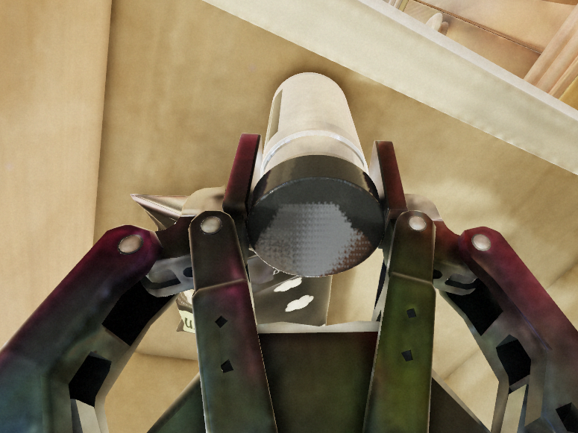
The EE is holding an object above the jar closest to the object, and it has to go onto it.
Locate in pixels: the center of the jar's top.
x=316, y=200
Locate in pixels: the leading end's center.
x=316, y=209
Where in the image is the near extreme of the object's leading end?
x=313, y=154
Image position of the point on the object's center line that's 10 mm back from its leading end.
x=317, y=228
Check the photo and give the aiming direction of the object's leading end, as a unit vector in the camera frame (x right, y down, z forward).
[-0.11, -0.64, 0.76]
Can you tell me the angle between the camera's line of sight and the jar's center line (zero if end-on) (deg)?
35
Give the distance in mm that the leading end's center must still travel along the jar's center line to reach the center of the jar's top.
5 mm
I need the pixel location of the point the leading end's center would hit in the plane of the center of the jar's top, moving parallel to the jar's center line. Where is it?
x=315, y=200
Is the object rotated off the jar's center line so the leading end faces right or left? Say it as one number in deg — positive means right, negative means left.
0
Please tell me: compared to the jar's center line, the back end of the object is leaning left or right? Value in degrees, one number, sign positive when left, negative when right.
0
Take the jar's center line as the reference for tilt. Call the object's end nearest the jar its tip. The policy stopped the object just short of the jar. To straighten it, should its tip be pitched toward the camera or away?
Its tip should be pitched away from the camera.
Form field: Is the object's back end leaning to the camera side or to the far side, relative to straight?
The back end leans 4° to the far side.
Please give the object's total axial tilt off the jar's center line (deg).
4
